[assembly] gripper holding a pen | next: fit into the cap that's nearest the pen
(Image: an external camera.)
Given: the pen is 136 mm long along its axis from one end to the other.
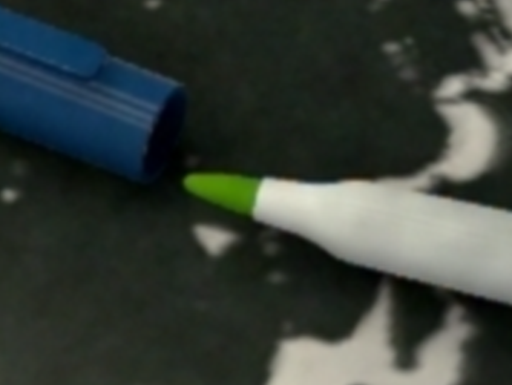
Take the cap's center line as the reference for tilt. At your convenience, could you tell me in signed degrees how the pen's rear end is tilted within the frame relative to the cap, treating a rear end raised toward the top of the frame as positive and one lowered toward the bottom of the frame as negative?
+8°
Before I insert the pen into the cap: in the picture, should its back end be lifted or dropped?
Dropped
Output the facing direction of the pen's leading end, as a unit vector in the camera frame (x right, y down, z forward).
[-0.93, -0.22, 0.30]
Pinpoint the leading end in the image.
[184, 180]
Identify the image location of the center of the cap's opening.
[164, 134]
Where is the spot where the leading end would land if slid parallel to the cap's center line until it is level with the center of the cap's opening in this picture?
[143, 165]
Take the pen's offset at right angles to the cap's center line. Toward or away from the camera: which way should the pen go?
Away from the camera
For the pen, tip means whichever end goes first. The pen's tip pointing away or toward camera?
toward
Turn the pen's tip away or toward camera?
away
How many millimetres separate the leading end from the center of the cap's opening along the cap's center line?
4.5 mm
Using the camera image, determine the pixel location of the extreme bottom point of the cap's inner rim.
[148, 177]
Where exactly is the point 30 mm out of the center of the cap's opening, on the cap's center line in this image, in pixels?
[445, 242]
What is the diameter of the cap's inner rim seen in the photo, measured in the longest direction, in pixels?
90
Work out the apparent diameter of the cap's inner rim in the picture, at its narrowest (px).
26
